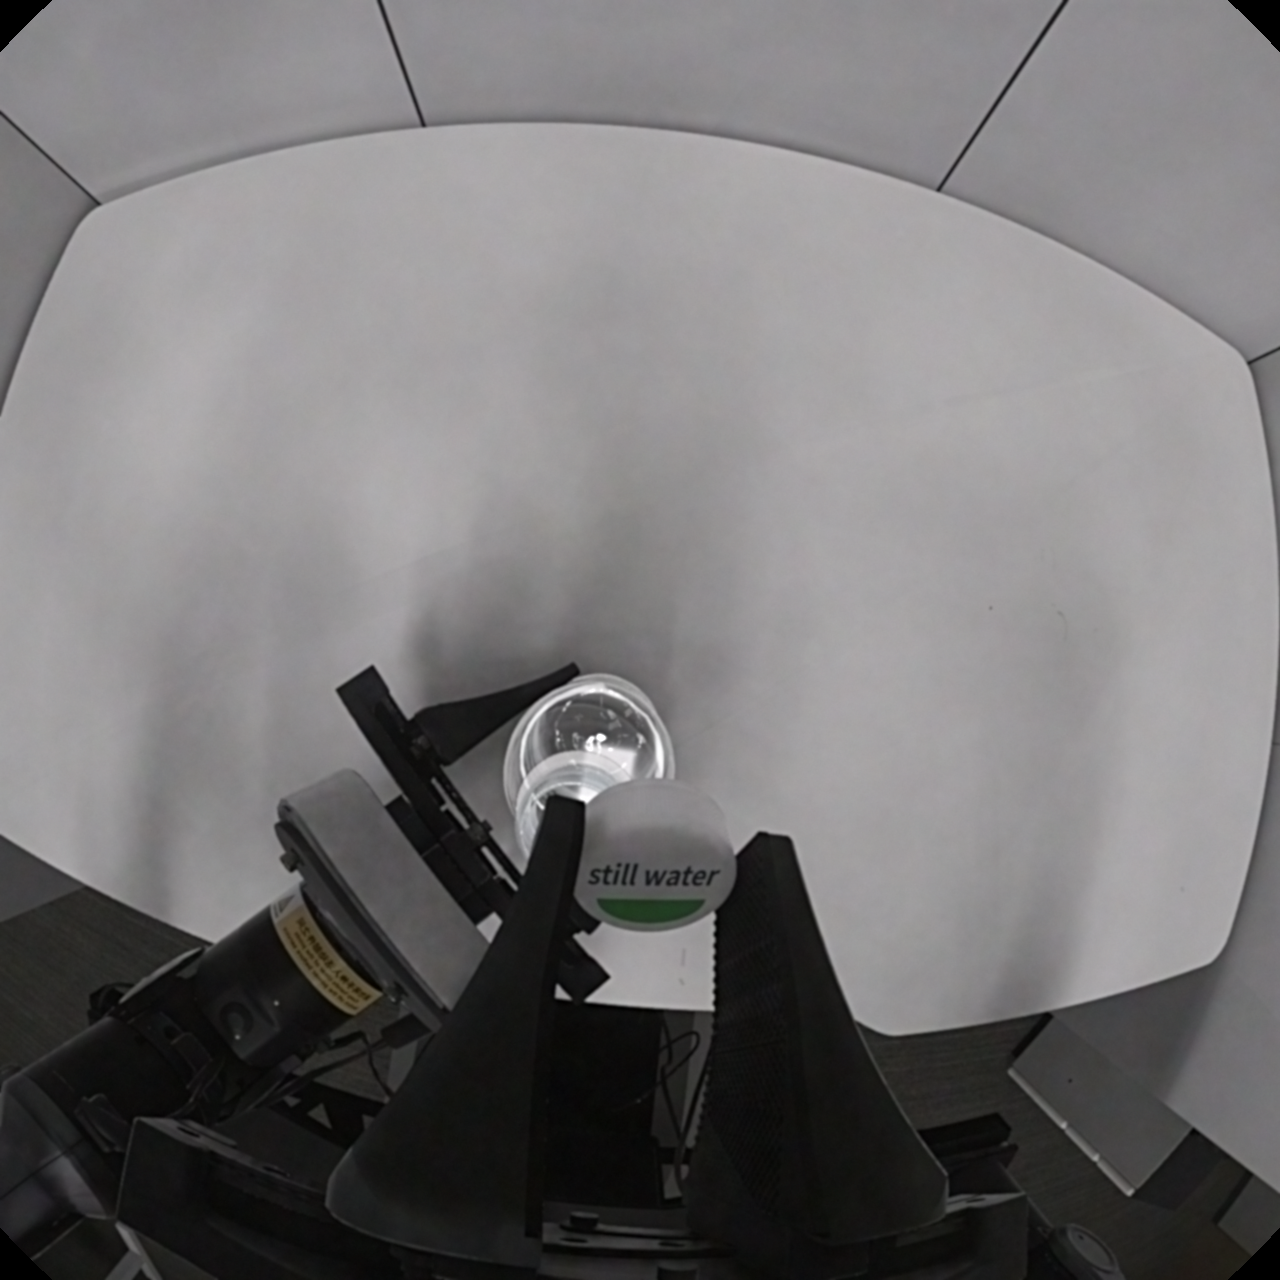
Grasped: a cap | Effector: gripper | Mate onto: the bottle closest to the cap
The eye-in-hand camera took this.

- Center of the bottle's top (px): (572,833)
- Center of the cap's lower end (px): (650,839)
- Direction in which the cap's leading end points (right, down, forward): [-0.04, -0.40, 0.92]
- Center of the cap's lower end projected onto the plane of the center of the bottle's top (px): (647,820)
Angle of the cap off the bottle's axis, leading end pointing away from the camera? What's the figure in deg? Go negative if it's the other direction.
-25
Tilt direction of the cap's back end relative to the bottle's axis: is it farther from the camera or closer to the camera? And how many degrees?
Farther, 25°
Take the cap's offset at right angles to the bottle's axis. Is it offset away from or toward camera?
Toward
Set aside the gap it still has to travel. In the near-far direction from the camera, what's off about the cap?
It's too near the camera.
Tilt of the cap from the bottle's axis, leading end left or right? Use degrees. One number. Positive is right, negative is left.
-2
